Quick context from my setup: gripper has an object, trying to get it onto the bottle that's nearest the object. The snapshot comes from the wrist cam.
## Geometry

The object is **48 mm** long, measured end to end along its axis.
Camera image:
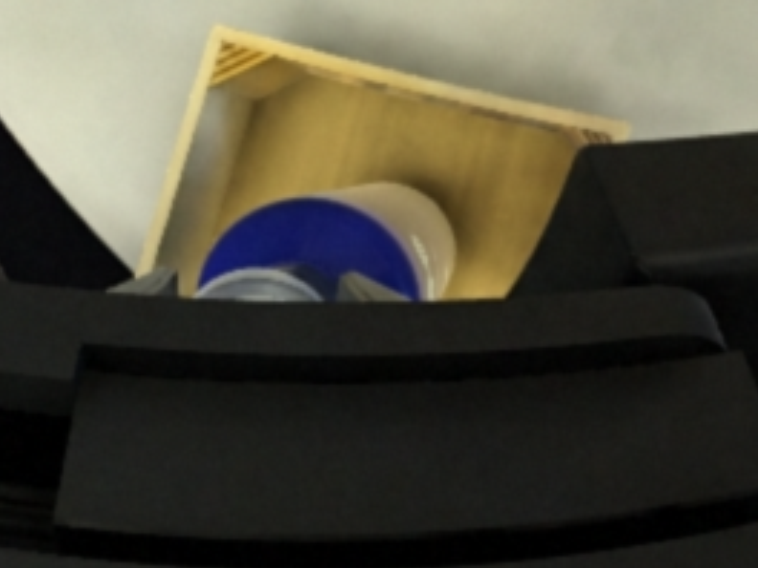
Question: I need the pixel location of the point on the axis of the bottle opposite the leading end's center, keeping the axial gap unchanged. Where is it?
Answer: (256, 341)

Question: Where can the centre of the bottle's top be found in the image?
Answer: (279, 326)

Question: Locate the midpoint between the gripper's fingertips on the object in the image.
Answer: (251, 290)

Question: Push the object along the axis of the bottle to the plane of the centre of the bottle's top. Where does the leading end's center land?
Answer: (279, 329)

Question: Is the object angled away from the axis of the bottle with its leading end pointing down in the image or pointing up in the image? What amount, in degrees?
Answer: 1° down

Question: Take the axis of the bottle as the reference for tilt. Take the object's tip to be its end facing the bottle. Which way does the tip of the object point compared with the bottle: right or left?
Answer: Left

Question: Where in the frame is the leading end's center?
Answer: (256, 345)

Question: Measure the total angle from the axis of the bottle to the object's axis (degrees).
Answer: 15
